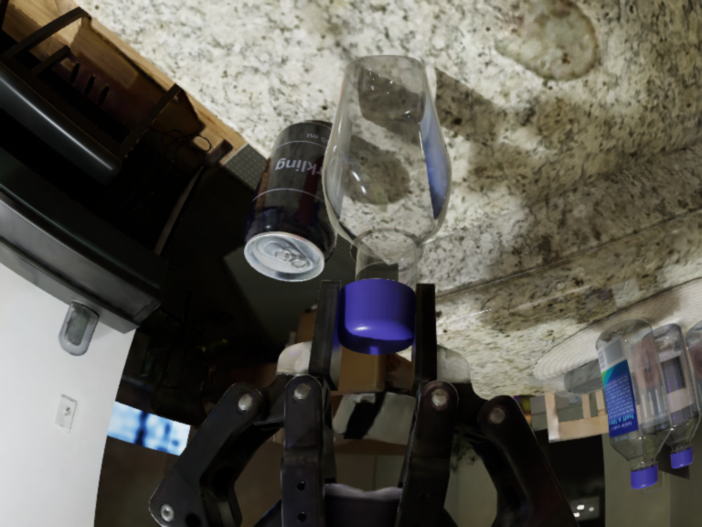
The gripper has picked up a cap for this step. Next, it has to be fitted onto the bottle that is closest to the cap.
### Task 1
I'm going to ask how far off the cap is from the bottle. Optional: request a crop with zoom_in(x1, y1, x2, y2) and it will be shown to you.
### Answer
zoom_in(300, 220, 440, 360)
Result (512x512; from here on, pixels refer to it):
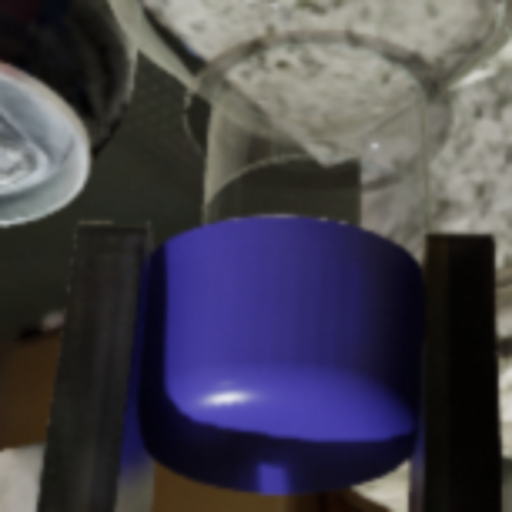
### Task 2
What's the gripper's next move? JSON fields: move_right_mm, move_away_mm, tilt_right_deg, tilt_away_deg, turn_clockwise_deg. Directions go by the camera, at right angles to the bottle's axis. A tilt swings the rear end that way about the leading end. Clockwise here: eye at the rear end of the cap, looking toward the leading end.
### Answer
{"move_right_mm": 3.7, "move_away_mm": -1.9, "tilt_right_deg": -1, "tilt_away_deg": -1, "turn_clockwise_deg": 0}
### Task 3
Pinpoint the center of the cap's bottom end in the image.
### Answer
(282, 285)
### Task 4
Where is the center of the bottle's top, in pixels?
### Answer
(317, 225)
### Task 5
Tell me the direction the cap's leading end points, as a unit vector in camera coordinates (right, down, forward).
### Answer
[0.06, -0.84, 0.55]
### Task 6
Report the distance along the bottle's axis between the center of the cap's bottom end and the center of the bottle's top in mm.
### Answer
7 mm
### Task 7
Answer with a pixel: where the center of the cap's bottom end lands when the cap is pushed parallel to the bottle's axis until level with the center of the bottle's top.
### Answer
(284, 233)
